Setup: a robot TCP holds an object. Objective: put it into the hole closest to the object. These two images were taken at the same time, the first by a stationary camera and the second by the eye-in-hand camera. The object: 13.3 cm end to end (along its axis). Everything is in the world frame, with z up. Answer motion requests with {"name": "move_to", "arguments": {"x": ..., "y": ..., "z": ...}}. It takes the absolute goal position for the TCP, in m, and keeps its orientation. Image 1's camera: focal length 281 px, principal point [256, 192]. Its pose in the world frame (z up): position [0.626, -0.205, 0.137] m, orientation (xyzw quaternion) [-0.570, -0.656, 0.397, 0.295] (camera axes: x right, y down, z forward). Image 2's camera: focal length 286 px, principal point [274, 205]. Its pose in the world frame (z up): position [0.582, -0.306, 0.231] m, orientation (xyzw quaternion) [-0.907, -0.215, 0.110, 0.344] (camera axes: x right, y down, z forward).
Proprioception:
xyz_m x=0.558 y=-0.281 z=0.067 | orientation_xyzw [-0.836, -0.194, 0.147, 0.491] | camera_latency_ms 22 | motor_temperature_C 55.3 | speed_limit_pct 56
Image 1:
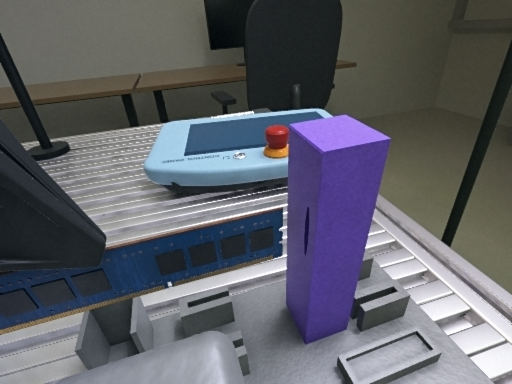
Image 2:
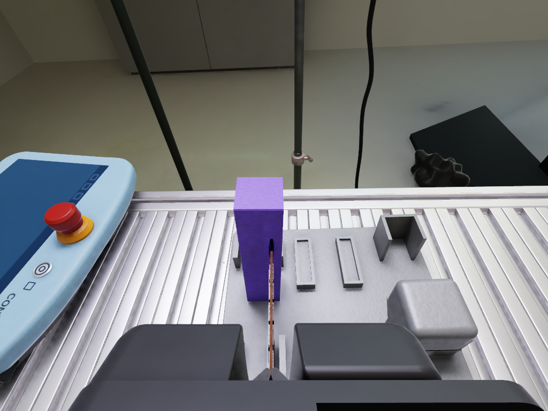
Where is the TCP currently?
x=0.558 y=-0.281 z=0.067
